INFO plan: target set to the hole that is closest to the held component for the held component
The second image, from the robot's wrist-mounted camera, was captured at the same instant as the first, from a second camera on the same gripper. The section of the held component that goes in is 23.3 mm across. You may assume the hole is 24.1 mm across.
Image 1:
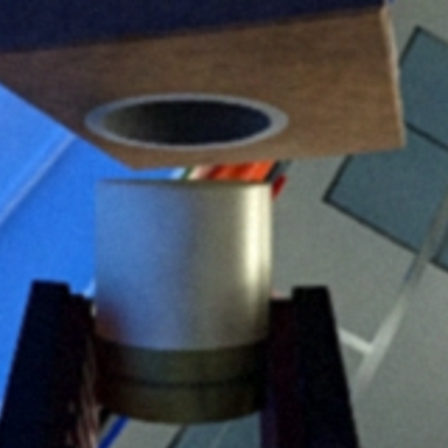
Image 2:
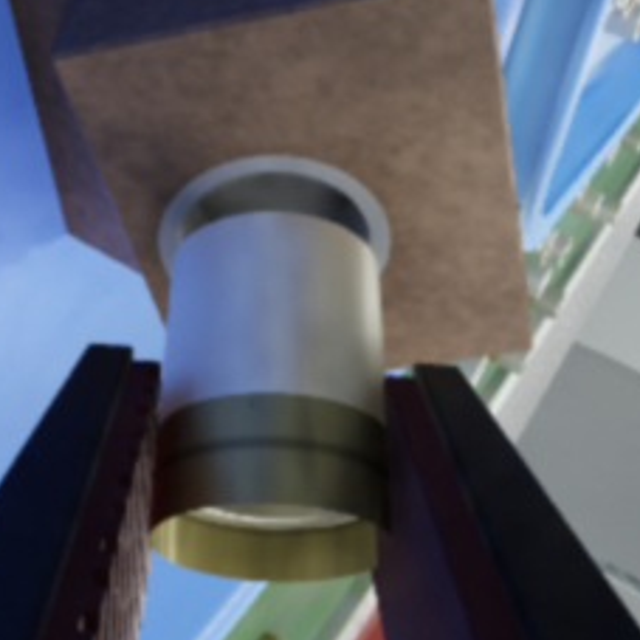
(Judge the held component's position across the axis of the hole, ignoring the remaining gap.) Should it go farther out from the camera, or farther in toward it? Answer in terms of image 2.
Farther out from the camera, 6 mm.
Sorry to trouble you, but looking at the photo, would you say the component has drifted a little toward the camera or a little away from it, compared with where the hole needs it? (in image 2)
toward
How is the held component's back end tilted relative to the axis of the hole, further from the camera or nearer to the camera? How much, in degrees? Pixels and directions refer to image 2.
14 deg further
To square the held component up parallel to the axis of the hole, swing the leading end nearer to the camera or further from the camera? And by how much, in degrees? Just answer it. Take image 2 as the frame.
14 deg further
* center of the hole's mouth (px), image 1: x=186, y=124
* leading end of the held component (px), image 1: x=183, y=181
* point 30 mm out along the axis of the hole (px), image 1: x=187, y=336
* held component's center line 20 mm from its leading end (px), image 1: x=183, y=328
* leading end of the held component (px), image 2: x=274, y=267
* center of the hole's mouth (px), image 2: x=273, y=245
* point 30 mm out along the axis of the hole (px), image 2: x=277, y=457
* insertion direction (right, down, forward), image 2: [0.02, -0.57, 0.82]
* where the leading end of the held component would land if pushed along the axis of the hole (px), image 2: x=273, y=211
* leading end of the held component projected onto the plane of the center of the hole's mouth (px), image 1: x=183, y=113
